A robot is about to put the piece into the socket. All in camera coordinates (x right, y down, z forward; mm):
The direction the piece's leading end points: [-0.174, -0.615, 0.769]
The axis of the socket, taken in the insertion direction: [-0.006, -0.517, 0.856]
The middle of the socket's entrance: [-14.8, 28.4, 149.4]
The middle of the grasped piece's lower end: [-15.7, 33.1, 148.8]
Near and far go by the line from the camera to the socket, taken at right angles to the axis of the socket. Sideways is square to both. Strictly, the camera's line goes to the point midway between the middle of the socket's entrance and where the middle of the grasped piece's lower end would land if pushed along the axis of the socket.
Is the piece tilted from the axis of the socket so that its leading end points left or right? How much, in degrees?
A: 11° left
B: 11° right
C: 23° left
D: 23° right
A
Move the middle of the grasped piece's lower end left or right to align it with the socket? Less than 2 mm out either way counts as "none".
none
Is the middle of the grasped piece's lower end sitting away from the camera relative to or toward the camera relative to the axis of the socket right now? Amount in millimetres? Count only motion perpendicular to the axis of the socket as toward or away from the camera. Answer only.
Away, 3.8 mm
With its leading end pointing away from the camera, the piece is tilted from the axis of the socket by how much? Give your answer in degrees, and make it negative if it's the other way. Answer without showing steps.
-6
